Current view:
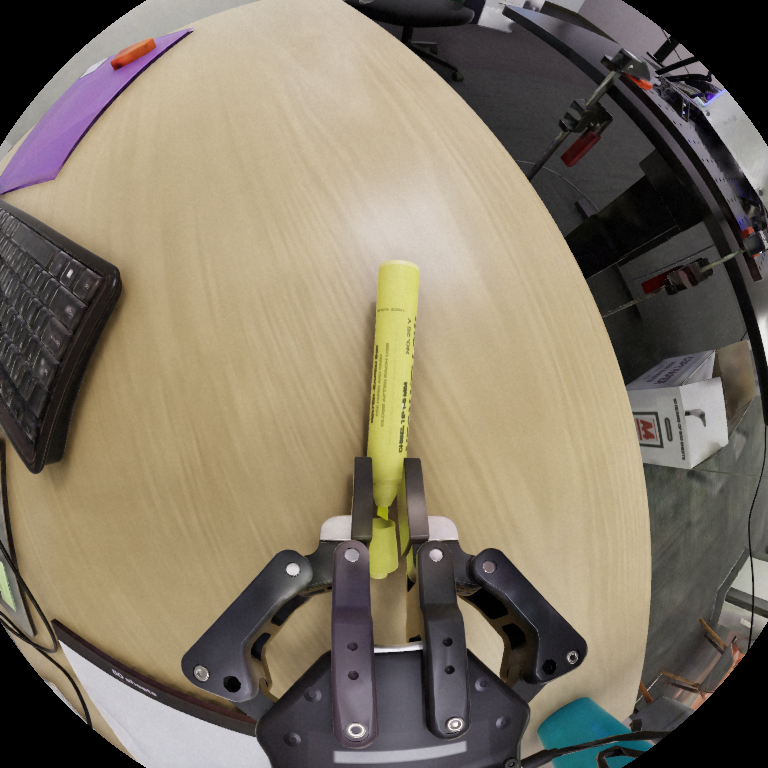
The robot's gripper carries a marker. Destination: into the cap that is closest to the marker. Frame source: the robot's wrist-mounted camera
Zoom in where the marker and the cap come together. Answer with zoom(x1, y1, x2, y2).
zoom(330, 460, 430, 560)
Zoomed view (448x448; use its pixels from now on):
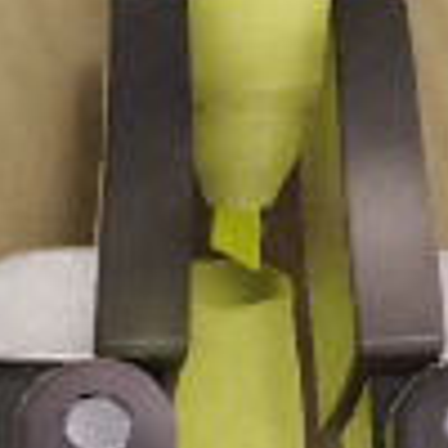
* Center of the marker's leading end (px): [243, 265]
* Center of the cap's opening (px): [219, 284]
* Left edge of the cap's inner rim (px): [154, 282]
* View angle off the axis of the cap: 69.1 deg
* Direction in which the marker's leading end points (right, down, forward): [-0.07, 1.00, 0.02]
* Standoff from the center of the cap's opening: 2.2 mm
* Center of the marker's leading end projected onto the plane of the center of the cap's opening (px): [242, 285]
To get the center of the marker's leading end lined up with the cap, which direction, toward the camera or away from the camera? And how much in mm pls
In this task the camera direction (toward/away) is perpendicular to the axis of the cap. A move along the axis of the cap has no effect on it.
0.3 mm away
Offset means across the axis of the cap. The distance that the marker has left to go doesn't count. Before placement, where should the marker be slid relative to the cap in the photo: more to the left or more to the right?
It should be slid more to the left.
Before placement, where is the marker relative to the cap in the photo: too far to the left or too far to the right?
It's too far to the right.
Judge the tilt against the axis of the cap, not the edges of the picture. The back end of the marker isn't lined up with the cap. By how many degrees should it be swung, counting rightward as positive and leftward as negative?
-3.1°
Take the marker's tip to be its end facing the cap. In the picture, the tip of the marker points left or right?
left
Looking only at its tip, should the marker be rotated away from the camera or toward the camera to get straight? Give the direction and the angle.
Toward the camera, 5.9°
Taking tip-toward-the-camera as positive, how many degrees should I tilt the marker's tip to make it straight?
5.9 degrees
